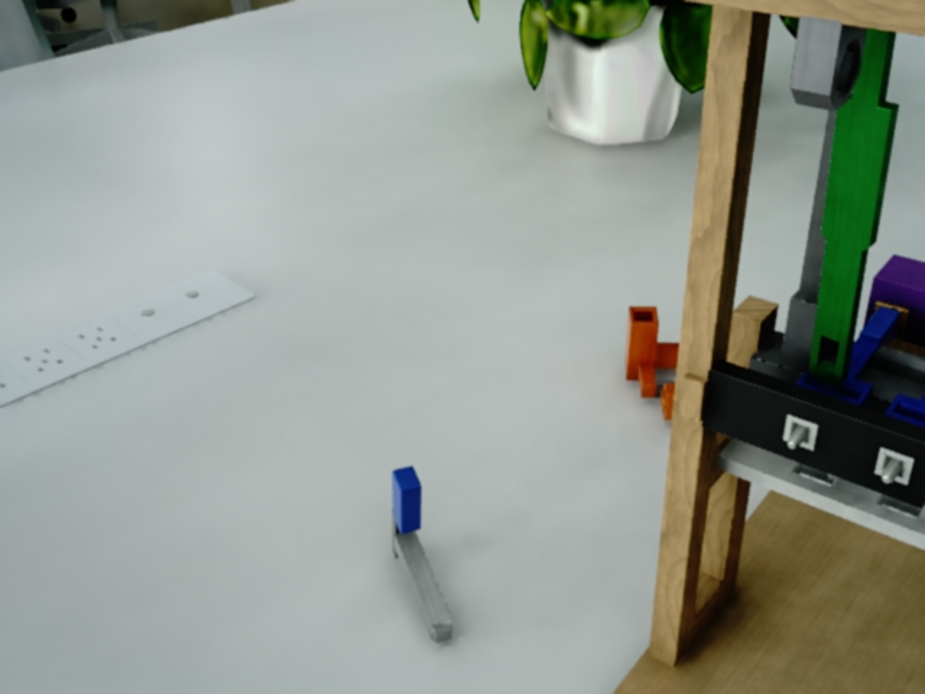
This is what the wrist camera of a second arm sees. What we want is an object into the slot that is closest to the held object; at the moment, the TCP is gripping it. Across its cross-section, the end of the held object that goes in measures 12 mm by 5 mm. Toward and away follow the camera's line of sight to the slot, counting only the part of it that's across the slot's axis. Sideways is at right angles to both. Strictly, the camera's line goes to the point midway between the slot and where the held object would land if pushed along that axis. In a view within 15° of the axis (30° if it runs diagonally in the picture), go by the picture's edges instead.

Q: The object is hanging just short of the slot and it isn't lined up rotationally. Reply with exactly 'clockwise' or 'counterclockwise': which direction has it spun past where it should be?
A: clockwise
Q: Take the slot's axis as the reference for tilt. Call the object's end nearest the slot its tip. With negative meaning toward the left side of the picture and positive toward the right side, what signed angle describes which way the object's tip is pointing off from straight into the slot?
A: +2°
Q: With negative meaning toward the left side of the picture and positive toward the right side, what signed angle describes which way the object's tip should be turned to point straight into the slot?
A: -2°
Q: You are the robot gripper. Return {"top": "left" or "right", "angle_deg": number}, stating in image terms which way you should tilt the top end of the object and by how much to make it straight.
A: {"top": "right", "angle_deg": 2}
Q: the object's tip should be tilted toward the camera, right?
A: yes
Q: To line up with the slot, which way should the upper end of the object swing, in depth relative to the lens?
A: Away from the lens
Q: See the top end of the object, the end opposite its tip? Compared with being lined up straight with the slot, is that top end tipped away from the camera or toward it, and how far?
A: Toward the camera, 5 degrees.
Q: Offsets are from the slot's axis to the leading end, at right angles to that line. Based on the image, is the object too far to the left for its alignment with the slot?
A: Yes
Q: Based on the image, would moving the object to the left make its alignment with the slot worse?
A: Yes
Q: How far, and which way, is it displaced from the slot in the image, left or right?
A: 2 mm left
